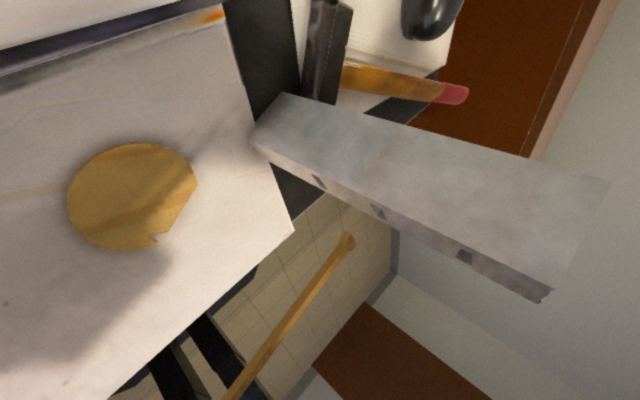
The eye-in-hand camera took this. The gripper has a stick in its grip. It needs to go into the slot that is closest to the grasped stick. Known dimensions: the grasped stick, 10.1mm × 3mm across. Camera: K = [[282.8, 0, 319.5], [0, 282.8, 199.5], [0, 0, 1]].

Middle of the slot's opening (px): (378, 212)
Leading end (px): (351, 237)
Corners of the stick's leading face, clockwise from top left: (345, 230), (351, 233), (357, 244), (351, 240)
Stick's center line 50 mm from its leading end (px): (272, 344)
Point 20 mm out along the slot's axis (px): (351, 251)
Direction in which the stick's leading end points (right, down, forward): [0.61, -0.75, 0.24]
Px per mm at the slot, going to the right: 2.4
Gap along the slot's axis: 15.4 mm
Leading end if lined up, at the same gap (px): (357, 242)
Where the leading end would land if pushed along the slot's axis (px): (372, 207)
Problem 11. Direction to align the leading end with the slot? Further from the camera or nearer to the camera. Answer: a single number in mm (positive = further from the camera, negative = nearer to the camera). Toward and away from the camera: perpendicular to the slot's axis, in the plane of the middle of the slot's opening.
0.6
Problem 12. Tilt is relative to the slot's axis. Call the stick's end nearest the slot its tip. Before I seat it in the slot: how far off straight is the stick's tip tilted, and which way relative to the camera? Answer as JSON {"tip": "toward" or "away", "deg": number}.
{"tip": "away", "deg": 3.8}
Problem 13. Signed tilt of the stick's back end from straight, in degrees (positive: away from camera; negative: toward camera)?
-3.8°
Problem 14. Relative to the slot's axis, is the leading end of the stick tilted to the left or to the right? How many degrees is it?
Right, 1.1 degrees
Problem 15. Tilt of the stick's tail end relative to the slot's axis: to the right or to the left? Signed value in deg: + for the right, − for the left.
-1.1
